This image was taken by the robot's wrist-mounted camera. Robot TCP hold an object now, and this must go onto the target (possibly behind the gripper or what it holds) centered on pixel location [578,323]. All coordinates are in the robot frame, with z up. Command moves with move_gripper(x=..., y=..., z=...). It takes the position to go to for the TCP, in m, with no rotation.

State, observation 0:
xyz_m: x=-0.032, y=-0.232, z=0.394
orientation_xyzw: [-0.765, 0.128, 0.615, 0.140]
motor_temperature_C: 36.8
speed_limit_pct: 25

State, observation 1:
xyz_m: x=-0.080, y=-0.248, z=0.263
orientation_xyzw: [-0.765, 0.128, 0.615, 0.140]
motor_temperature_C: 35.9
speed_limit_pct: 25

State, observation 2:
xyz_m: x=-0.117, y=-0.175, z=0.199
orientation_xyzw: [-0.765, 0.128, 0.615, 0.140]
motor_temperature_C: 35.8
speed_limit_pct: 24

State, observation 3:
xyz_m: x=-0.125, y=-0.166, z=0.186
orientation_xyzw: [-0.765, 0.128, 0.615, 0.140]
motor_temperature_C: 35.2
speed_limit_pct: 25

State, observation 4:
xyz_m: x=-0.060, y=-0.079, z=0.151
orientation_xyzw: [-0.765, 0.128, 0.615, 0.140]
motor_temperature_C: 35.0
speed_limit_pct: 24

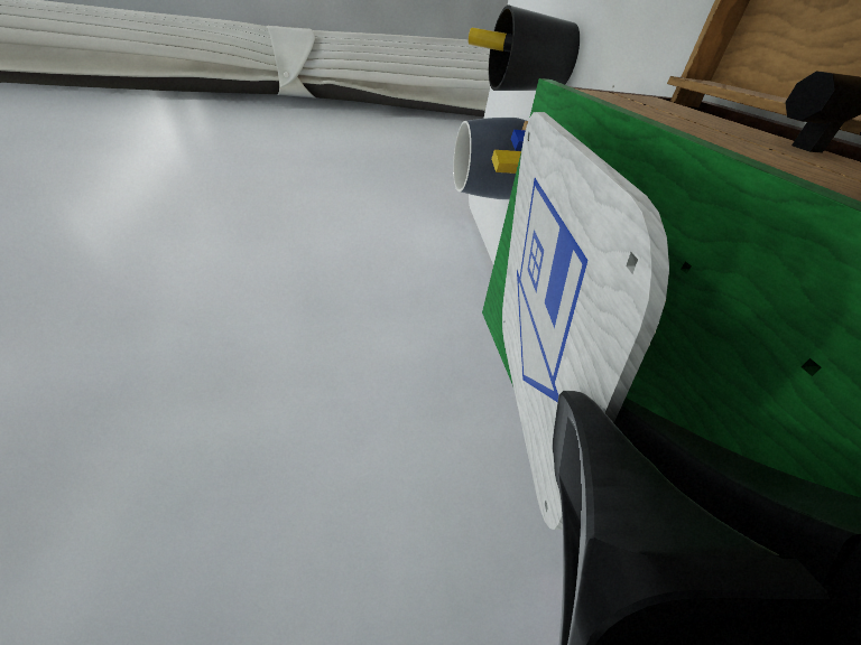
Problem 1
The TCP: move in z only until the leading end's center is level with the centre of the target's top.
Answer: move_gripper(x=-0.060, y=-0.079, z=0.124)
